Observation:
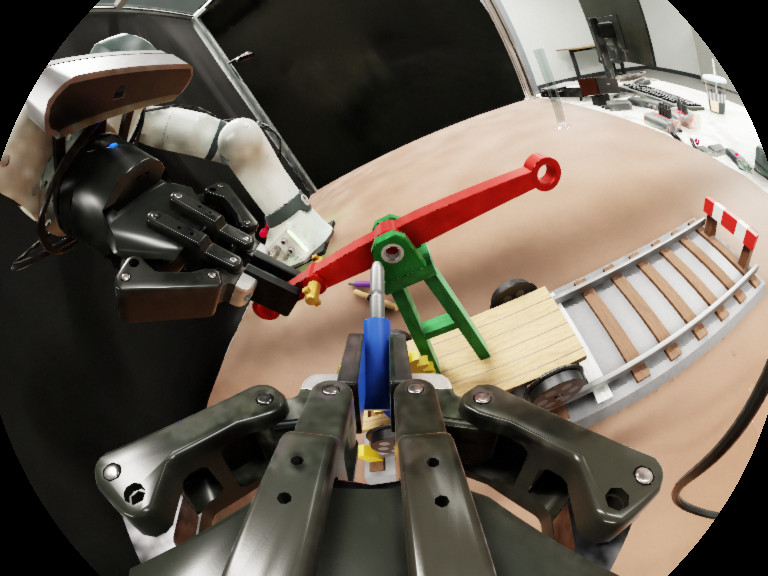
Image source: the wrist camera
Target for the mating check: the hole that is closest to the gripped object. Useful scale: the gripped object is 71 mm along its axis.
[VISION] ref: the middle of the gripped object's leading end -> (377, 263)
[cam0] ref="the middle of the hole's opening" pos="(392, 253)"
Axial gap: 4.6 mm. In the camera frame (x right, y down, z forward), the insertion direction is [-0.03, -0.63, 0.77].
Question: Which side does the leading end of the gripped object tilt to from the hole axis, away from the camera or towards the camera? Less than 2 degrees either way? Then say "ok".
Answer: Towards
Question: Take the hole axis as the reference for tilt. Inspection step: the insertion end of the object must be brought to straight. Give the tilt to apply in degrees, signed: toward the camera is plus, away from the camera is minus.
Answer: -23°
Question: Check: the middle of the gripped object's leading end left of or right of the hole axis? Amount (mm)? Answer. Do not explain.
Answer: Left, 8.2 mm
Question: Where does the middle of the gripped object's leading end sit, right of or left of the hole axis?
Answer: Left
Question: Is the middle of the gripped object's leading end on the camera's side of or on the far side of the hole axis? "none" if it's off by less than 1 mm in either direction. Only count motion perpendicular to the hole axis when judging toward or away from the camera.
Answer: Far side
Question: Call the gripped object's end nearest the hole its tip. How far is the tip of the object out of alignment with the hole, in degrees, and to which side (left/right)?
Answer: 2 degrees, right
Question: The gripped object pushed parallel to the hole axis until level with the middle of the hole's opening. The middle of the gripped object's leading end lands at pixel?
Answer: (377, 258)
